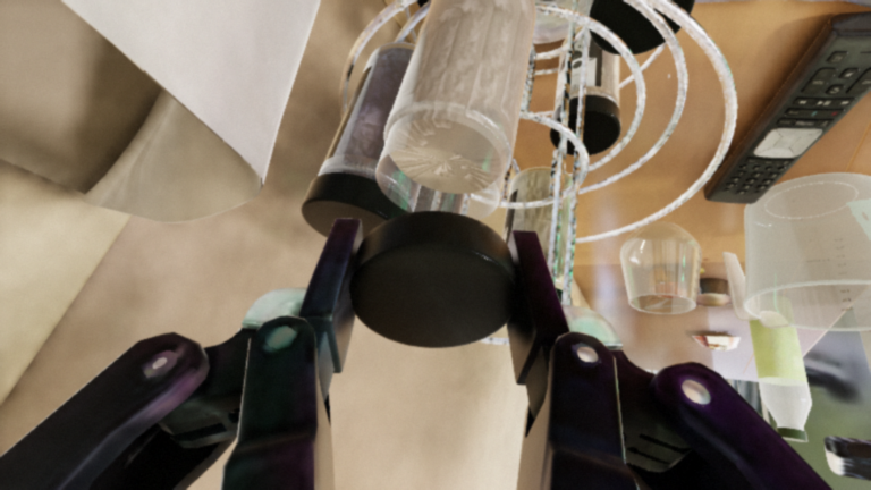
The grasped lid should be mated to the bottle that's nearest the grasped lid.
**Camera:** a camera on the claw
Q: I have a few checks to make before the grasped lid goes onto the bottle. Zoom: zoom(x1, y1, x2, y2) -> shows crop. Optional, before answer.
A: zoom(280, 60, 600, 380)
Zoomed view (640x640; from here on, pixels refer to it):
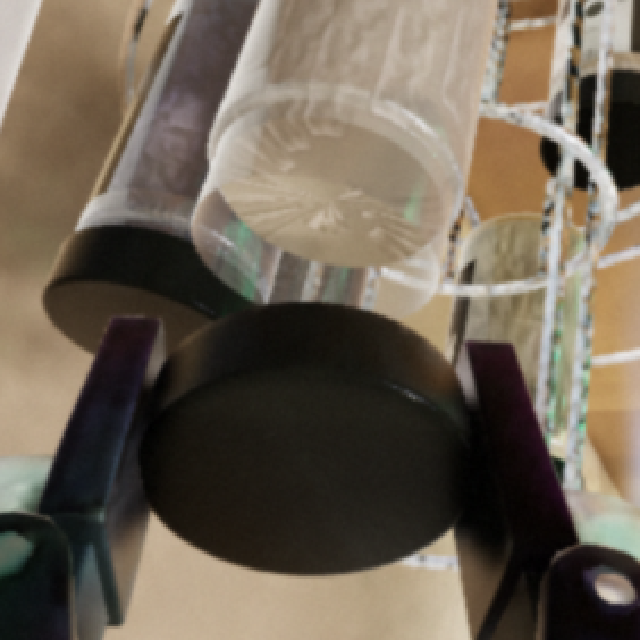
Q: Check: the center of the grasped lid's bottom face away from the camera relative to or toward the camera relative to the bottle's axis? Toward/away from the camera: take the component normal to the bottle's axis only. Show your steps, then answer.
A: Leading end at [308, 421], bottle at [328, 202]
Gap along the axis ≈ 37.4 mm
Pushed straight on, it lands at [357, 216]
Its miss has a component of 7.3 px away from the camera
Scale that way ≈ 3.77 px/mm
Offset = 7.3 / 3.77 = 1.9 mm
So: Away
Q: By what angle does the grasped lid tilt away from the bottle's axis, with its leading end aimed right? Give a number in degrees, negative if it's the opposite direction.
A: -8
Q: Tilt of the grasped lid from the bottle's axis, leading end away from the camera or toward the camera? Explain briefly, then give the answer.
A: If it were straight, the grasped lid would be seen about 69° from end-on
It's seen about 48° from end-on
Its rear end leans 69 - 48 = 21° toward the camera, so its leading end points away from the camera
So: Away
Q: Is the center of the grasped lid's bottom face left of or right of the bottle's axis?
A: Right
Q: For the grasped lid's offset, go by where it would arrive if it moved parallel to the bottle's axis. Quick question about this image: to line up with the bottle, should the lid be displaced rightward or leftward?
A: It should be displaced leftward.
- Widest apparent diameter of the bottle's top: 229 px
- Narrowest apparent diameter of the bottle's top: 144 px
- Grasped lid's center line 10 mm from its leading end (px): [306, 477]
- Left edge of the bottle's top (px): [218, 174]
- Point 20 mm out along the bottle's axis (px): [301, 305]
